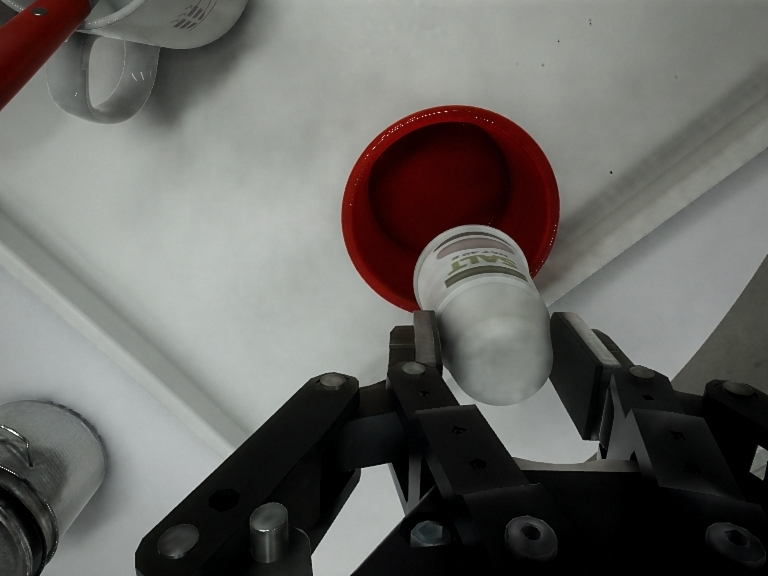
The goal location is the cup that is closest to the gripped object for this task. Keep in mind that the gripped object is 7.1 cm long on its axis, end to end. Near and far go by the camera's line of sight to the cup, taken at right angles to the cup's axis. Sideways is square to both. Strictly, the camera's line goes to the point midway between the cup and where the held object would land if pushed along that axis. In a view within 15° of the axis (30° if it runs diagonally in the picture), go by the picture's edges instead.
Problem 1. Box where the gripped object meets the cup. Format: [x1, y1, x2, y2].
[250, 40, 700, 490]
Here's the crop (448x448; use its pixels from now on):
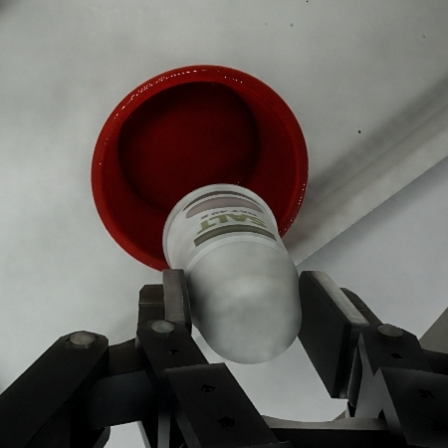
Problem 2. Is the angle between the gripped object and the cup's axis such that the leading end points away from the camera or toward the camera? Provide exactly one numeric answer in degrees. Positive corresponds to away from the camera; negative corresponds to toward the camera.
-1
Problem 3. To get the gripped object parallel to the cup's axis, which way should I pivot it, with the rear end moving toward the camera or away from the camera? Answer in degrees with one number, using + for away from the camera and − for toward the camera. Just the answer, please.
-1
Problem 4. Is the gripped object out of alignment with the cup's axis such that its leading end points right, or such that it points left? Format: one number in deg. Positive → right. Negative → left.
0
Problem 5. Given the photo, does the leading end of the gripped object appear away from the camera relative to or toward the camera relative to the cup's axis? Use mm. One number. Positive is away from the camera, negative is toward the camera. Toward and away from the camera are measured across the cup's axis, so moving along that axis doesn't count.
21.3
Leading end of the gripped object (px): (219, 238)
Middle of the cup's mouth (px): (198, 178)
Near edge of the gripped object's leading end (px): (199, 187)
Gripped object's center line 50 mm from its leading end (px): (240, 294)
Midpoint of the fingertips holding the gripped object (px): (238, 298)
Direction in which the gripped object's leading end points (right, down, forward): [0.02, -0.36, 0.93]
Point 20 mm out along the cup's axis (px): (203, 190)
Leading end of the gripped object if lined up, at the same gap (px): (202, 189)
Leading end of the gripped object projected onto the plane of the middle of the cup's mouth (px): (213, 223)
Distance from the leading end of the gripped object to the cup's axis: 21.3 mm
